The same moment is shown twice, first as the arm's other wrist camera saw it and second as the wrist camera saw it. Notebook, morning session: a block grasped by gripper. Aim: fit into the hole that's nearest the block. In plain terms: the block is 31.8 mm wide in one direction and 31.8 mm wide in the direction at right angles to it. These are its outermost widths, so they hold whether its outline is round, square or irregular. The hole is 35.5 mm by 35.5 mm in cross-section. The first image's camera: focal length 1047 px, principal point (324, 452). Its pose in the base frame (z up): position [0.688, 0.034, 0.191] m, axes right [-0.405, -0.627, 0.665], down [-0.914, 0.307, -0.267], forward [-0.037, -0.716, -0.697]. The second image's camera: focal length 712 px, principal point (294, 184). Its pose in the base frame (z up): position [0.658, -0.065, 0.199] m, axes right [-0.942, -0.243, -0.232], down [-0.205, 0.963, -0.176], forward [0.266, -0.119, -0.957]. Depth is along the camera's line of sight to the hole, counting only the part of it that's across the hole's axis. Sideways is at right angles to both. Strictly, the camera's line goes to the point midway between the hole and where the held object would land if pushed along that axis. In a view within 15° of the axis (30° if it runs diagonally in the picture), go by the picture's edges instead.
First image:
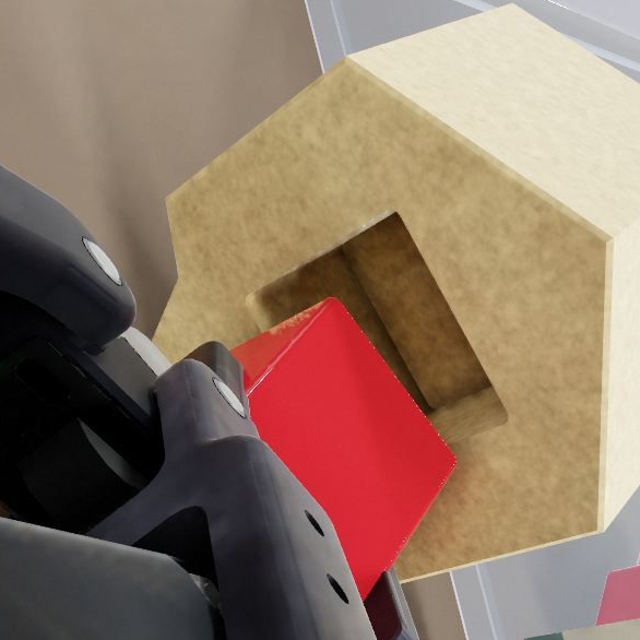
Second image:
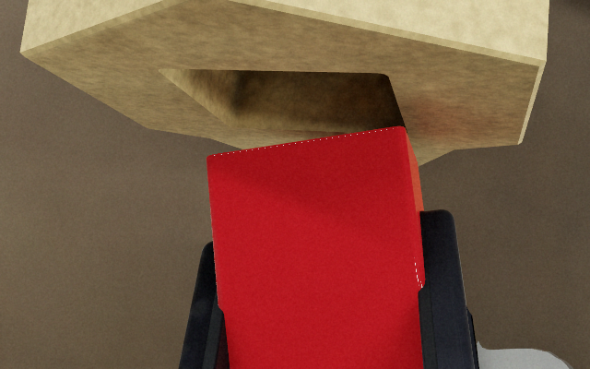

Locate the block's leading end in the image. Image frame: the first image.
(329, 410)
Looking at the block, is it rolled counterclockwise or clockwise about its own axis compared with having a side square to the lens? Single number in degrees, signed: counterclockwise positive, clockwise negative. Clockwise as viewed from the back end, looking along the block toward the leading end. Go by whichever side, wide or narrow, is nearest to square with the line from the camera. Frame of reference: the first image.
-20
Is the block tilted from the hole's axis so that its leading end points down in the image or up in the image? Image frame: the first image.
Up
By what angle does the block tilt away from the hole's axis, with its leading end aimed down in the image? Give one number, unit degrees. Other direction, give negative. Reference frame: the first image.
-11
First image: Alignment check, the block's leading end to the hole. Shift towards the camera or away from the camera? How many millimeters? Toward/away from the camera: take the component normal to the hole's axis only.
Towards, 6.4 mm
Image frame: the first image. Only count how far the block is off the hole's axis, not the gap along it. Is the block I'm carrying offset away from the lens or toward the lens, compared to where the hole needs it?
It's offset away from the lens.
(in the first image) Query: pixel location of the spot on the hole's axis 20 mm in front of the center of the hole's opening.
(294, 408)
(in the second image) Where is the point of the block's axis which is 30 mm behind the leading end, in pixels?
(339, 332)
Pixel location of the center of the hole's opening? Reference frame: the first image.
(369, 356)
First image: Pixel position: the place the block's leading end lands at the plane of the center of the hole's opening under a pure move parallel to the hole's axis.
(355, 390)
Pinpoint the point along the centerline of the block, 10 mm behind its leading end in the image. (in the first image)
(297, 449)
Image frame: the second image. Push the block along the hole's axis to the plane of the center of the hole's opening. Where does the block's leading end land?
(324, 115)
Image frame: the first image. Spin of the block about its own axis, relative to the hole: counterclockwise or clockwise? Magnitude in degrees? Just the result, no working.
0°
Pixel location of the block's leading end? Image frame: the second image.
(320, 158)
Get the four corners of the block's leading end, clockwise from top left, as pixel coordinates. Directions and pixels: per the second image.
(203, 155), (404, 124), (417, 160), (258, 183)
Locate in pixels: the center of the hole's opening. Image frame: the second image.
(294, 105)
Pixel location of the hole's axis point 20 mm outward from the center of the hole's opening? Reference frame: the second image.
(282, 221)
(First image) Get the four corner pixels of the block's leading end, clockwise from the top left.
(207, 361), (335, 292), (462, 463), (323, 507)
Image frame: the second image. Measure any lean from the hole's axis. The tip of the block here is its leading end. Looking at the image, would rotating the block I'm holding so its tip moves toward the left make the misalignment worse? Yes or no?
Yes
